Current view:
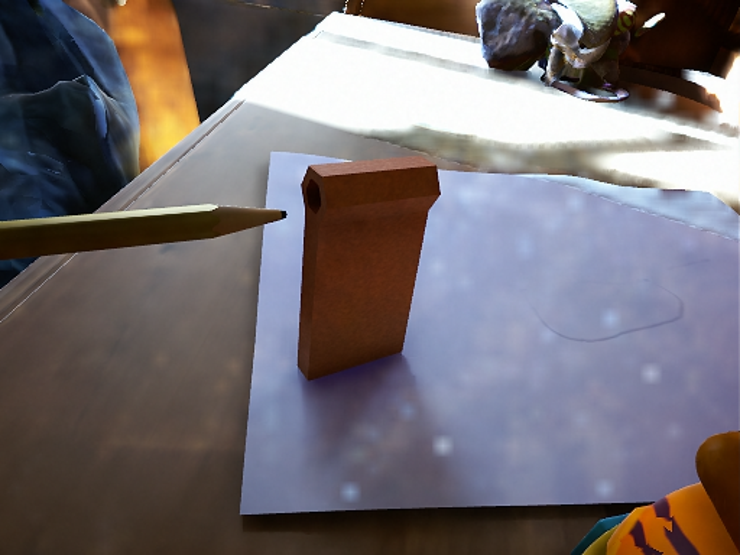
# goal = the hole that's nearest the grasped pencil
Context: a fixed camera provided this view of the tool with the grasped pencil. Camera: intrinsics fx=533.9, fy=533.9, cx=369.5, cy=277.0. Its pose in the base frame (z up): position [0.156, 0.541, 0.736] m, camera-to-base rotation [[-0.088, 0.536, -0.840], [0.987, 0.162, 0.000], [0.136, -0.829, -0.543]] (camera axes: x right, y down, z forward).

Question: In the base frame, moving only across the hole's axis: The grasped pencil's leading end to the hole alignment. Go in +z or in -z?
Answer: +z
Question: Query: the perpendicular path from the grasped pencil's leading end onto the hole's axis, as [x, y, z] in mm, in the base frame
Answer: [-2.7, -1.9, 2.1]
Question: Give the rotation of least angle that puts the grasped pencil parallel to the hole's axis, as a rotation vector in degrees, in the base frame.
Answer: [-2, -2, 9]
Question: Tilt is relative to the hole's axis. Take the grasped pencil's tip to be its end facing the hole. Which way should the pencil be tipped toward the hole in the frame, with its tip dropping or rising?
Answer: rising
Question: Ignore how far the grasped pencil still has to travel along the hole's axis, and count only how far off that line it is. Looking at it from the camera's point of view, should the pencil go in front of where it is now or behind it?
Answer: behind
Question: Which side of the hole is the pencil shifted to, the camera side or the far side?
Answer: The camera side, 1.9 mm.
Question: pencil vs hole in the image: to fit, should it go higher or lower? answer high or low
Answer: high
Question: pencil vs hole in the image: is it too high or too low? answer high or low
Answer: low
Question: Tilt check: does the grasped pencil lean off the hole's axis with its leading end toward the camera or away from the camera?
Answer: Toward
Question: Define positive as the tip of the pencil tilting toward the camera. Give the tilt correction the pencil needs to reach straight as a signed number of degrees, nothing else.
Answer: -10
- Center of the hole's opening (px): [313, 196]
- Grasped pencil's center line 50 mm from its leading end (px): [42, 237]
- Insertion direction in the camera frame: [0.86, -0.18, 0.49]
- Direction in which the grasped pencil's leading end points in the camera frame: [0.93, -0.13, 0.34]
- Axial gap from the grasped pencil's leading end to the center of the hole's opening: 8.2 mm
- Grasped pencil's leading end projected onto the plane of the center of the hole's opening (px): [318, 210]
